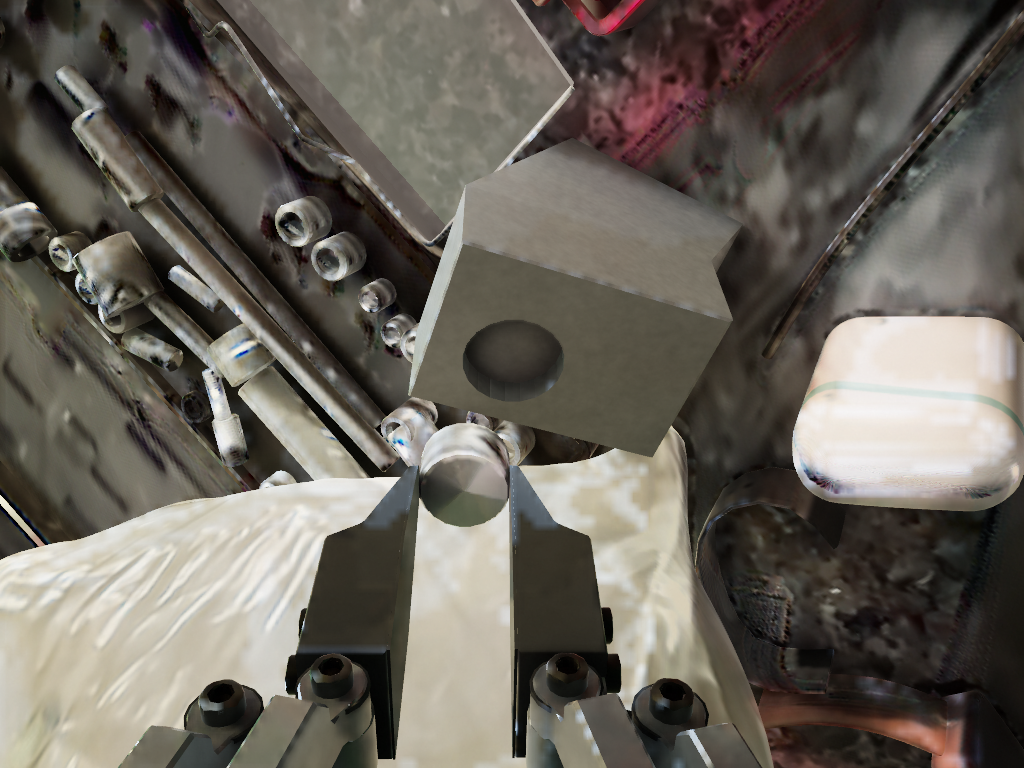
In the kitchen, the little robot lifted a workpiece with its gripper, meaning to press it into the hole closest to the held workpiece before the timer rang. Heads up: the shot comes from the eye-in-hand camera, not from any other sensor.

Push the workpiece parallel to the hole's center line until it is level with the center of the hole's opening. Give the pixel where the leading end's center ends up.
(468, 388)
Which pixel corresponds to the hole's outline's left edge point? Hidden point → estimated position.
(462, 361)
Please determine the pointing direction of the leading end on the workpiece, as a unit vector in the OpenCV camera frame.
[-0.02, -0.46, 0.89]
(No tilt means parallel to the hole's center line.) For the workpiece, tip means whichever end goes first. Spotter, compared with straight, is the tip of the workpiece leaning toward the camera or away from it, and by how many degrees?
Away from the camera, 11°
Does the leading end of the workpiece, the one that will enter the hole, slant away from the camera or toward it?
away
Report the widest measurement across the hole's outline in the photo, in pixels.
101
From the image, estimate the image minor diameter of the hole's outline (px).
81
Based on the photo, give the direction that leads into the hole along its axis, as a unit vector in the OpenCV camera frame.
[-0.01, -0.61, 0.79]
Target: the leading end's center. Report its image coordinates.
(465, 459)
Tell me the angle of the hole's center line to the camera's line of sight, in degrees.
36
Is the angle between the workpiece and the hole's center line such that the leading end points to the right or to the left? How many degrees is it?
0 deg
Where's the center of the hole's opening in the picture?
(513, 362)
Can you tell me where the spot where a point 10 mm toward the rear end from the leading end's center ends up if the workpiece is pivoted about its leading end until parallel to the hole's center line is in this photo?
(464, 493)
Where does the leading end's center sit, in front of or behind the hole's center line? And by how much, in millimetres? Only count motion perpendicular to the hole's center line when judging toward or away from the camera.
7.5 mm behind
